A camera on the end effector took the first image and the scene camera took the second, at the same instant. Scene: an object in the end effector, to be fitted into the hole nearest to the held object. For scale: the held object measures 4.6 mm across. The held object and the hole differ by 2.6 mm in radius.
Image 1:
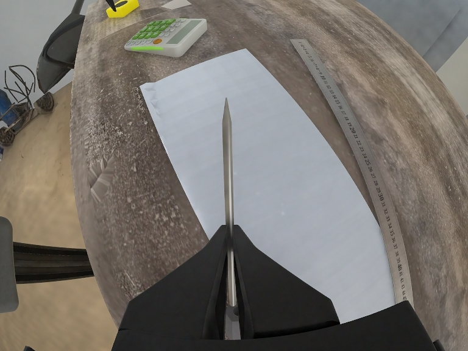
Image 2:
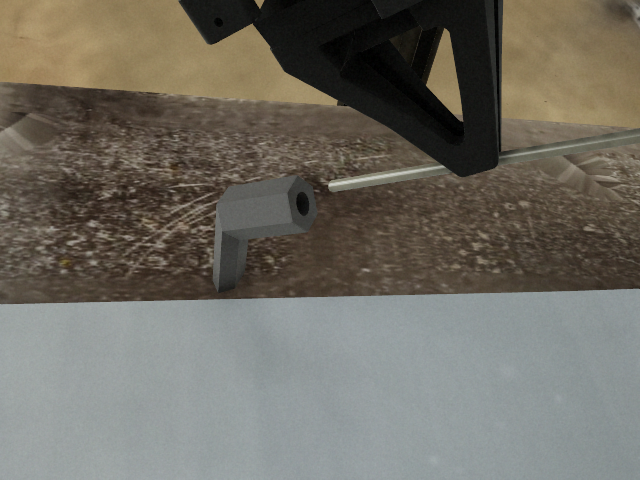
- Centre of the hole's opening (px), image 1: (239, 311)
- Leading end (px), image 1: (232, 304)
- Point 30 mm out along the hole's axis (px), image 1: (240, 285)
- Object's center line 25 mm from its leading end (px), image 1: (231, 280)
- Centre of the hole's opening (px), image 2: (302, 203)
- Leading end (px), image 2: (330, 186)
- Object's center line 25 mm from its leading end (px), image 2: (387, 177)
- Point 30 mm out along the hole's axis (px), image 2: (369, 194)
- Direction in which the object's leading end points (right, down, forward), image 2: [-0.86, 0.10, 0.50]
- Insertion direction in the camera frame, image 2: [-0.86, 0.09, 0.51]
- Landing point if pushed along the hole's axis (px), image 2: (304, 190)
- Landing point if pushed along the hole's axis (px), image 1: (233, 314)
